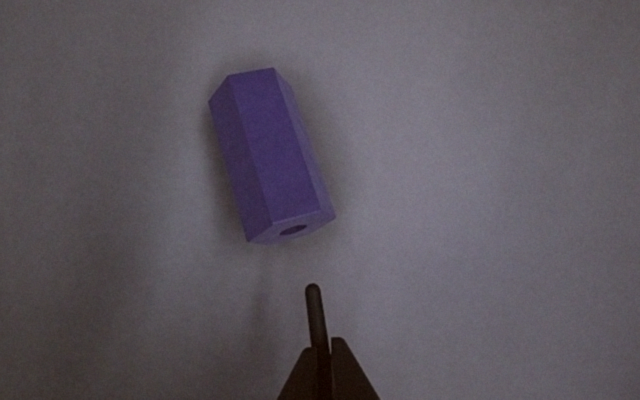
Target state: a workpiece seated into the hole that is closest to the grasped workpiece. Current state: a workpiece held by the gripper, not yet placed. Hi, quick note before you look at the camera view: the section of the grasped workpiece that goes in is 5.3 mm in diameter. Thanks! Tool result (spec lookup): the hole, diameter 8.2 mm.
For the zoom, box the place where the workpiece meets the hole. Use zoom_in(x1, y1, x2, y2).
zoom_in(200, 180, 420, 400)
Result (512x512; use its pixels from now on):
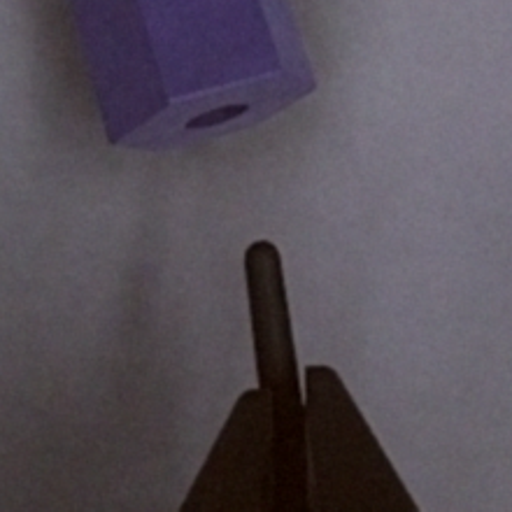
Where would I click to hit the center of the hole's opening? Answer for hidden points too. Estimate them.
(217, 116)
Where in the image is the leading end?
(259, 241)
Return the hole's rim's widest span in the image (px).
67
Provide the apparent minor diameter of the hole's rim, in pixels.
15
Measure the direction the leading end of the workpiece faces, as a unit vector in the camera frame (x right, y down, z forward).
[-0.13, -0.99, -0.09]
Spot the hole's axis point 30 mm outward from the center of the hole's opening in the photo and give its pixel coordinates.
(293, 360)
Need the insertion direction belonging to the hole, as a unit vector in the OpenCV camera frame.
[-0.31, -0.91, 0.27]
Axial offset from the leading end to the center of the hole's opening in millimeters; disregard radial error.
17 mm
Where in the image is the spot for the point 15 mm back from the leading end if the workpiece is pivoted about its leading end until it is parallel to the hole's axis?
(302, 377)
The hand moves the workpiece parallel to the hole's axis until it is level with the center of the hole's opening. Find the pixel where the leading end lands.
(215, 101)
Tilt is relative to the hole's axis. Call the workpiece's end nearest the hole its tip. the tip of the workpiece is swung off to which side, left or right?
right
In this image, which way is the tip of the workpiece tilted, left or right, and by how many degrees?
Right, 9 degrees
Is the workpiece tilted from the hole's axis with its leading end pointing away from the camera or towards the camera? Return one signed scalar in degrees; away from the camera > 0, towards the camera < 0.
-22
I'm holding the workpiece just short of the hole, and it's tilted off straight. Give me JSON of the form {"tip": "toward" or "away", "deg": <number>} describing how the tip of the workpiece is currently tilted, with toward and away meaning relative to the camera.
{"tip": "toward", "deg": 22}
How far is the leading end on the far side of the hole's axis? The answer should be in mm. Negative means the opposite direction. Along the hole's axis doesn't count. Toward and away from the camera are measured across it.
-8
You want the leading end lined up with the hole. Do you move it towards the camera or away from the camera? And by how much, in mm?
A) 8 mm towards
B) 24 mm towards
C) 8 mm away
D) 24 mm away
C
